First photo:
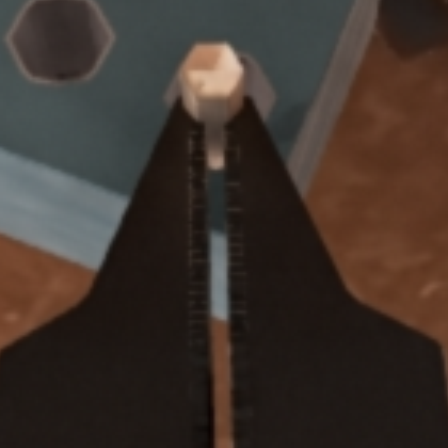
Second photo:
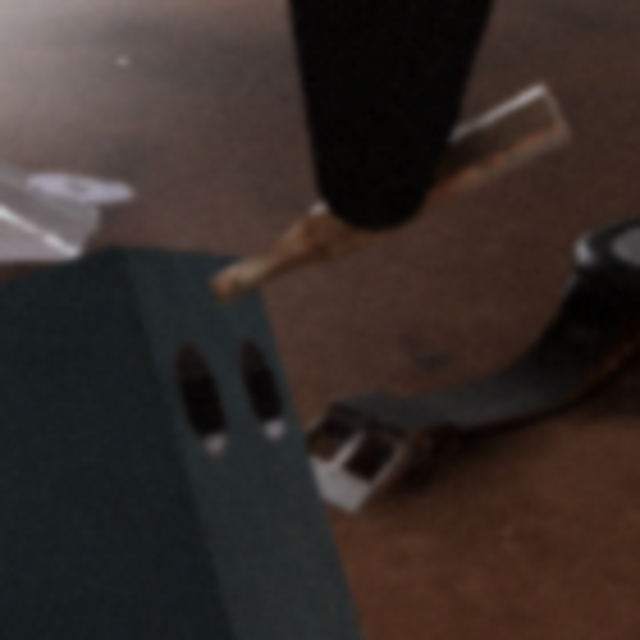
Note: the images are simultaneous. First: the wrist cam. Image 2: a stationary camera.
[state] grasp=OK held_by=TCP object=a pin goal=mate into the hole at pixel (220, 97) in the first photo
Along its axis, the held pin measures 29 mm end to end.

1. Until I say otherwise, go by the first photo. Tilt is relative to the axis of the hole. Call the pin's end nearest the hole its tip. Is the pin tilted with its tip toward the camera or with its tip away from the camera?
It's tilted 9.5° with its tip away from the camera.

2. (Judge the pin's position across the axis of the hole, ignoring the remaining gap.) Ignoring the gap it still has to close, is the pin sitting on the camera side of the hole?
Yes

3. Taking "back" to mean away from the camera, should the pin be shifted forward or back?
back

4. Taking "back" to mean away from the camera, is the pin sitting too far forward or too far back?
too far forward
